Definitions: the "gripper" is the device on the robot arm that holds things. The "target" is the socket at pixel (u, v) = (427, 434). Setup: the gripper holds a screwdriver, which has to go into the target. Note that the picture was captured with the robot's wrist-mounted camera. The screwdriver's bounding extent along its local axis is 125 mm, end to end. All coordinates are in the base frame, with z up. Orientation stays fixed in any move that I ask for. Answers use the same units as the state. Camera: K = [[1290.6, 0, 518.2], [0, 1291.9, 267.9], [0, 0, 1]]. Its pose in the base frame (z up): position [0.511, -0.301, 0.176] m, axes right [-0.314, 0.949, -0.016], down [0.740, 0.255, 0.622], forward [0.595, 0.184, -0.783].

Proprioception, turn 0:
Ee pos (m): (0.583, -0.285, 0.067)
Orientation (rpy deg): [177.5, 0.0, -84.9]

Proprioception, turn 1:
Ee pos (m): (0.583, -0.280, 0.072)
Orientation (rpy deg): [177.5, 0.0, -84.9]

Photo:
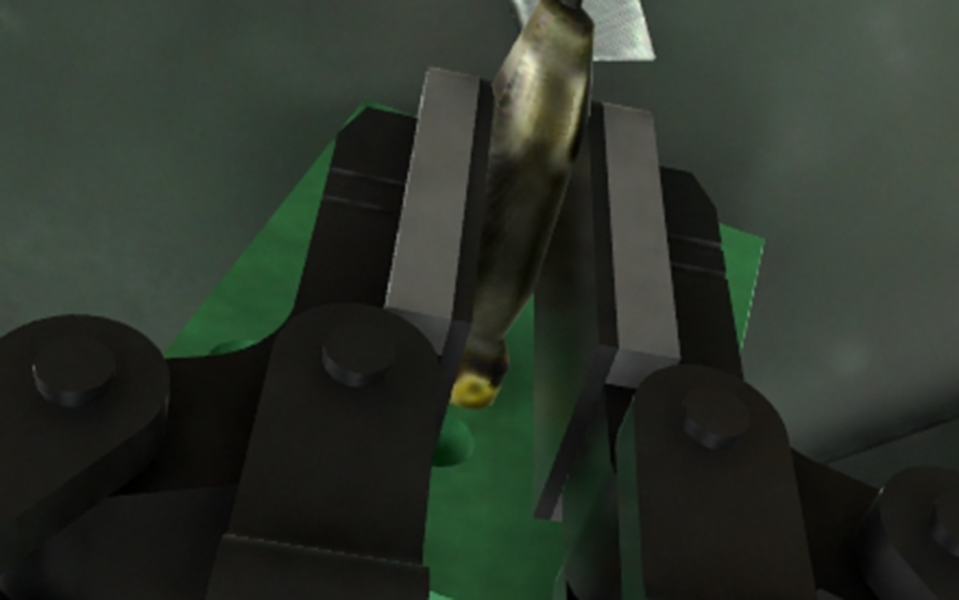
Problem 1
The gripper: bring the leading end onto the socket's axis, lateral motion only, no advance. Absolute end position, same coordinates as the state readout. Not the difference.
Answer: (0.583, -0.283, 0.079)
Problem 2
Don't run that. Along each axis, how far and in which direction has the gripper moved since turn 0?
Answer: (0.000, 0.005, 0.005)
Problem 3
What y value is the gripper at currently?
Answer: -0.280 m
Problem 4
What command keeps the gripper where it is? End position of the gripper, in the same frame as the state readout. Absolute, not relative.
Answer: (0.583, -0.280, 0.072)
